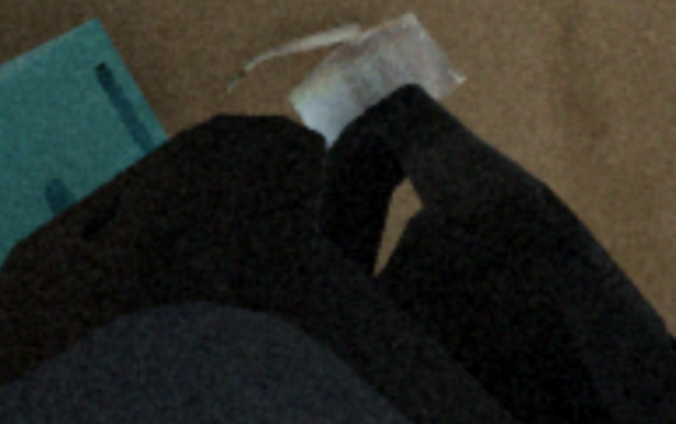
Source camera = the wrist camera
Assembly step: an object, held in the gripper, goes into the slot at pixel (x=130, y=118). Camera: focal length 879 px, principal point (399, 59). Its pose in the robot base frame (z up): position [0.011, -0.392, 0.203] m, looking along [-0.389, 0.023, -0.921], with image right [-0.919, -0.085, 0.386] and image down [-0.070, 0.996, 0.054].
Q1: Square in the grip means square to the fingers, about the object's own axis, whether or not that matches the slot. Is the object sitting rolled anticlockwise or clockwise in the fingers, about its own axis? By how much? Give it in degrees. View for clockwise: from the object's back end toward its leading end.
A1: clockwise, 7°

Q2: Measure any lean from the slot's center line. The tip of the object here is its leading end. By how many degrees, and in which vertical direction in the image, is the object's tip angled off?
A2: 5° down

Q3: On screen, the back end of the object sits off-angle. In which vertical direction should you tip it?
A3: Down

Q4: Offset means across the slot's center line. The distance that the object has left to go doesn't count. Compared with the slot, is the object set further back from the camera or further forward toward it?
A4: Further forward

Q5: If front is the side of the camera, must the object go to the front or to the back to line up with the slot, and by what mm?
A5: To the back, 9.3 mm.

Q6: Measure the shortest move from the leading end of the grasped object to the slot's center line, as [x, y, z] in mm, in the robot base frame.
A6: [3.4, -13.4, -11.4]

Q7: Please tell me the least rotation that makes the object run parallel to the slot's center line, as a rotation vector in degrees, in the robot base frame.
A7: [-3, 2, -4]

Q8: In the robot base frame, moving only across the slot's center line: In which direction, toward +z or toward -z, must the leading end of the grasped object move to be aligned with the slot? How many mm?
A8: -z, 11.4 mm

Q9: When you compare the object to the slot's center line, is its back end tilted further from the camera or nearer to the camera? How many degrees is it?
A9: further, 2°
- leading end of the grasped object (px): (308, 128)
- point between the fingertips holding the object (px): (387, 107)
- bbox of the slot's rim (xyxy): [92, 59, 165, 178]
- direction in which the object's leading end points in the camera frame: [-0.85, 0.52, 0.01]
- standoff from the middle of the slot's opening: 30.2 mm
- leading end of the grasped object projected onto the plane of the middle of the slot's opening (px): (152, 204)
